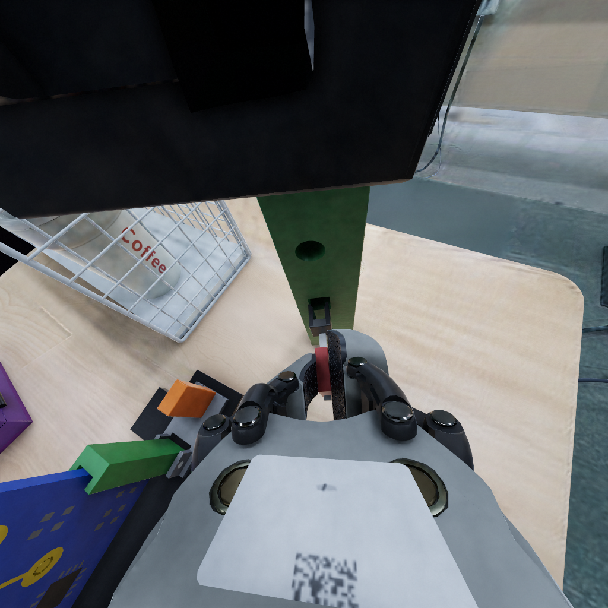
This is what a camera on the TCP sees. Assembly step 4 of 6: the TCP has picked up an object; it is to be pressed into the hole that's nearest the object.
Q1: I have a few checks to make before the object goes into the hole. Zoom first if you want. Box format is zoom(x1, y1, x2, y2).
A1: zoom(250, 260, 380, 390)
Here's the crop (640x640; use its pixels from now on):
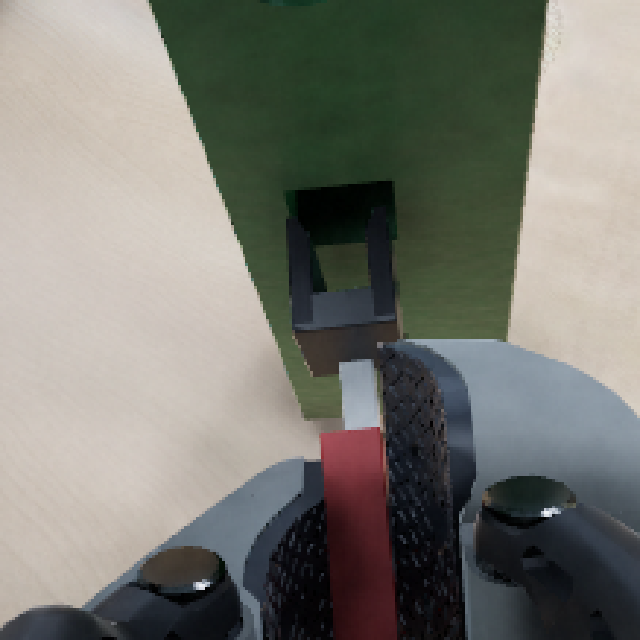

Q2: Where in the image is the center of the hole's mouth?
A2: (343, 216)

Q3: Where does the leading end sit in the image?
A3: (343, 238)

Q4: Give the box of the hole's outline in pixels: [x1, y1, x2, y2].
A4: [283, 179, 398, 248]

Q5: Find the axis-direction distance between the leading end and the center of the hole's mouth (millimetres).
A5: 2

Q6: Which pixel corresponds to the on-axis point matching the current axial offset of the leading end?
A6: (344, 227)

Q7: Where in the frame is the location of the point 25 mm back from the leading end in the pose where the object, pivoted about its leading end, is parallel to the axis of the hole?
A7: (354, 391)

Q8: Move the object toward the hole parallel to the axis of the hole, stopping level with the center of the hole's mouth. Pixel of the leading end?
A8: (342, 226)

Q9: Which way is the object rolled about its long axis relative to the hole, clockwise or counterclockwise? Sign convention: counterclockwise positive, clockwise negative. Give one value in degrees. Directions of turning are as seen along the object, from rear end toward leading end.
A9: +3

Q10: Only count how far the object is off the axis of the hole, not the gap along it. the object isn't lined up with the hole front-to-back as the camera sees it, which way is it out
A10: back, away from the camera

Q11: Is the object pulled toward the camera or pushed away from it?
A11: pushed

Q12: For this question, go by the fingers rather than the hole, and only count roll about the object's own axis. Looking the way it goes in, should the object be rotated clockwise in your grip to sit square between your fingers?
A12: Yes

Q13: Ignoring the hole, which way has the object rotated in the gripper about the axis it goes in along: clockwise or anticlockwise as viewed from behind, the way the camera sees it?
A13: anticlockwise

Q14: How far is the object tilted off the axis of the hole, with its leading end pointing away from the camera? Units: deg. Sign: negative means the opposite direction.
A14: +1

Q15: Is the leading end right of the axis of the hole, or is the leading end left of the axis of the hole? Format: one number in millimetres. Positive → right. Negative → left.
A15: 0
